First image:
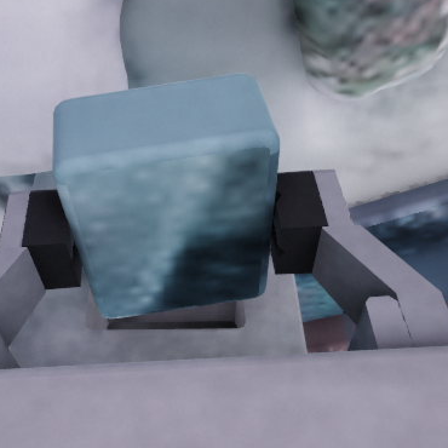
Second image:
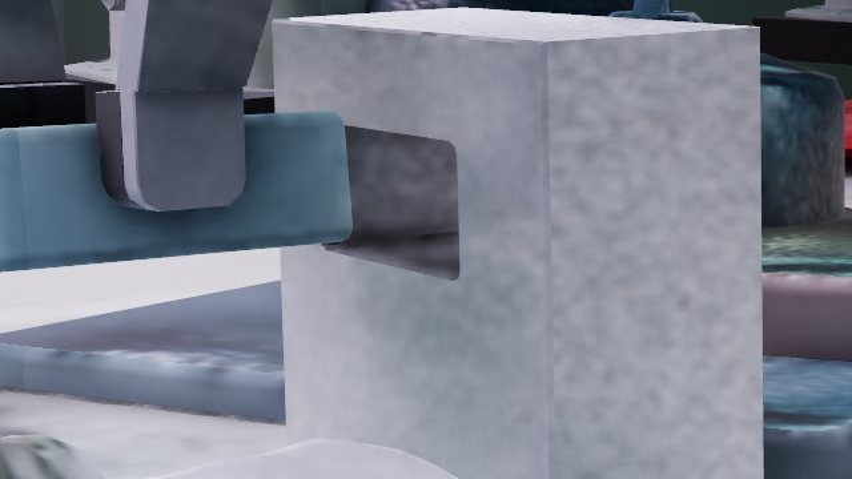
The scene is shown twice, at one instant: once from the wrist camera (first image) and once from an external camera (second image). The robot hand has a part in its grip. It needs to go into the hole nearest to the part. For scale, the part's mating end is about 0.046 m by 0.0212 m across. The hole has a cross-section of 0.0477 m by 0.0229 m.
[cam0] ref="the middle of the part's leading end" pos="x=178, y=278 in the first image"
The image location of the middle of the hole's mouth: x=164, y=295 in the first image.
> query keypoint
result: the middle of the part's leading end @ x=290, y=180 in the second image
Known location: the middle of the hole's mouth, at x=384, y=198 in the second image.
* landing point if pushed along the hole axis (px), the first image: x=180, y=306
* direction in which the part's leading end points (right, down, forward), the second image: [0.85, -0.08, 0.53]
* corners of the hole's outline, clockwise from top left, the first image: x=91, y=265, x=240, y=262, x=246, y=328, x=83, y=330
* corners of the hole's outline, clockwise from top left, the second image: x=315, y=120, x=456, y=142, x=460, y=282, x=319, y=249
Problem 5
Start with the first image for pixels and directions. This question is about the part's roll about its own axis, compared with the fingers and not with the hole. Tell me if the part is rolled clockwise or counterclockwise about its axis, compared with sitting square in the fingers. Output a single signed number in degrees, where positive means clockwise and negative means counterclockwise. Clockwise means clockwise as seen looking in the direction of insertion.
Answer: -5
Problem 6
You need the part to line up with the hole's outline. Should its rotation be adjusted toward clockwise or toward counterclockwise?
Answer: It should be adjusted toward clockwise.
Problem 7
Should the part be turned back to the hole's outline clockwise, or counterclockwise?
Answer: clockwise
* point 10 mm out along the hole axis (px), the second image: x=333, y=203
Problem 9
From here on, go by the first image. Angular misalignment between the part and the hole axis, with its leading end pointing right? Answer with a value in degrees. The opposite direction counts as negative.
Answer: 1
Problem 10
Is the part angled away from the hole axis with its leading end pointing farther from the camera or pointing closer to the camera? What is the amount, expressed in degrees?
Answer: 1° farther
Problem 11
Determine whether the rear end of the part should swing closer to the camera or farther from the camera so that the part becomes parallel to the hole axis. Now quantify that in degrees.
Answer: 1° farther
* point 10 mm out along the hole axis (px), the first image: x=162, y=277
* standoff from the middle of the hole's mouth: 15.3 mm
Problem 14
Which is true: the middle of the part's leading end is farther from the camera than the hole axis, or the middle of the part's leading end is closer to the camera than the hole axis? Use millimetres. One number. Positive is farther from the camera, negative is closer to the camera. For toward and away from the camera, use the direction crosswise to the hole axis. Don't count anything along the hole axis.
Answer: -4.4
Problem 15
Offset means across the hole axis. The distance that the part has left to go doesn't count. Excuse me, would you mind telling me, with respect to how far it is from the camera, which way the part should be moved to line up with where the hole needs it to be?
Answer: Farther from the camera
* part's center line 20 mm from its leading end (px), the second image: x=183, y=188
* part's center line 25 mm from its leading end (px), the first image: x=171, y=225
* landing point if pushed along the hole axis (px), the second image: x=369, y=172
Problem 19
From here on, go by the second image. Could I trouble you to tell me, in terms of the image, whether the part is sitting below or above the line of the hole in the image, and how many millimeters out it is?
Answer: Above, 4.6 mm
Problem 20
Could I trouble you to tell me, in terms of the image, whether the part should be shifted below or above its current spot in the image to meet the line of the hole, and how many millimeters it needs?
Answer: Below, 4.6 mm
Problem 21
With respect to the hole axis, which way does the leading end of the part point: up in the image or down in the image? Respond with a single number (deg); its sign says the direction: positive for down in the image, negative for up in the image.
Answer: 1
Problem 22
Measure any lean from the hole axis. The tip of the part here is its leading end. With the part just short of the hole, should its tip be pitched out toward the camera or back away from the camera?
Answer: Out toward the camera
